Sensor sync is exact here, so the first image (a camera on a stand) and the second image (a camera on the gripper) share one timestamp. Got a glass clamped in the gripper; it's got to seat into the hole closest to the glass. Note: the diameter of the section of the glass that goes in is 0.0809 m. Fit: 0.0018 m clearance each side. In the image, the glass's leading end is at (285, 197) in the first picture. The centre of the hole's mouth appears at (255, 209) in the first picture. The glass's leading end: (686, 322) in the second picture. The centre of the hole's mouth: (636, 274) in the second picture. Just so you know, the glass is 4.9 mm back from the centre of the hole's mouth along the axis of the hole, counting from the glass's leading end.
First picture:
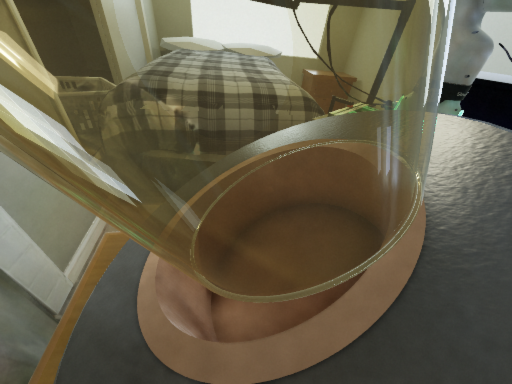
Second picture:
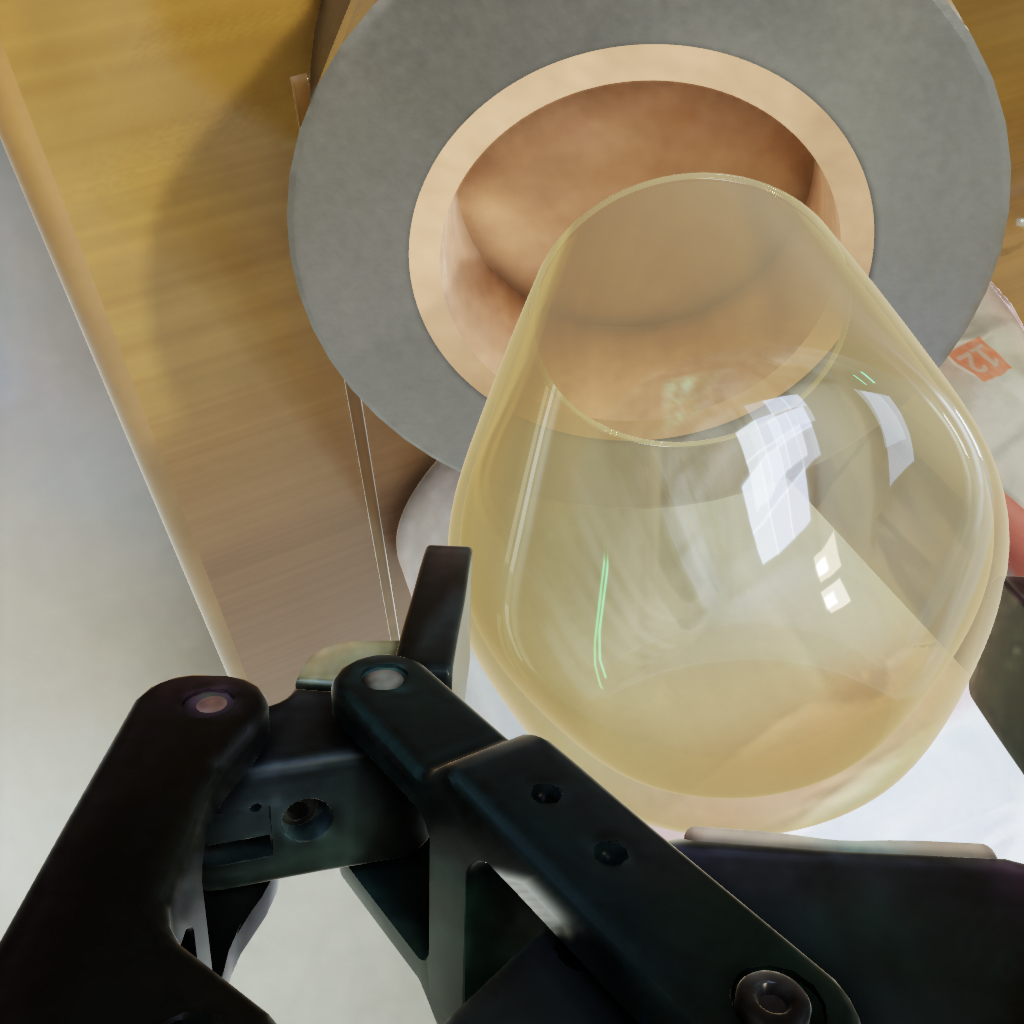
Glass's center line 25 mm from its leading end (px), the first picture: (250, 124)
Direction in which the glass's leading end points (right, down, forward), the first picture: [0.44, 0.79, 0.44]
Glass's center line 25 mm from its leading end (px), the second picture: (696, 391)
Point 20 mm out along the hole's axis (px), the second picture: (639, 332)
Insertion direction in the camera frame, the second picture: [0.05, -0.74, 0.67]
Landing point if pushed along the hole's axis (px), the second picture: (685, 308)
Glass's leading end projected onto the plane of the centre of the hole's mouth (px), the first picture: (290, 207)

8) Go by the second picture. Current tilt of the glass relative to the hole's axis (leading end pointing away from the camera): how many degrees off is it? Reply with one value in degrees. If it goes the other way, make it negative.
4.1

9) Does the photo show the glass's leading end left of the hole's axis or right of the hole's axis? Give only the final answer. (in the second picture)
Right

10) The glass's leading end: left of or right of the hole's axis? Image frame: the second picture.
Right

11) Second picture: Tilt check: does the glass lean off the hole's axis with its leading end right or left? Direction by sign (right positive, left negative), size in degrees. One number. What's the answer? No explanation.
-0.8

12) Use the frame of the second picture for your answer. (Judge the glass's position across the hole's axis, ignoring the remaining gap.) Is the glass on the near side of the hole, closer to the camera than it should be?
No

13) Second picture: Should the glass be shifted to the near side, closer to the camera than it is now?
Yes

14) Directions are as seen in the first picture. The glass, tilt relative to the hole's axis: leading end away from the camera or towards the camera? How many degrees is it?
4.1° towards
